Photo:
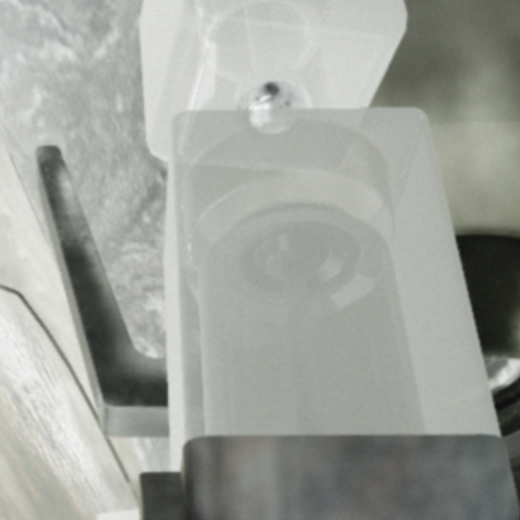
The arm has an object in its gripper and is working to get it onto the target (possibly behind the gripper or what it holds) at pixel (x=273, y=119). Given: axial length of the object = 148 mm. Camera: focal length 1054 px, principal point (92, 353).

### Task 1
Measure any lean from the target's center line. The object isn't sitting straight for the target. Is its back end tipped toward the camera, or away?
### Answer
Toward

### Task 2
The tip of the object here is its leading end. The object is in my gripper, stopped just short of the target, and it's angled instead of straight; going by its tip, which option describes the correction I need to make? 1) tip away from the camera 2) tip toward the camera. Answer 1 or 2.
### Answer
2

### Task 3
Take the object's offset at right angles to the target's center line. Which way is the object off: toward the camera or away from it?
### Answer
Toward the camera, 2 mm.

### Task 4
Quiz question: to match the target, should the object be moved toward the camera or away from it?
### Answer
Away from it
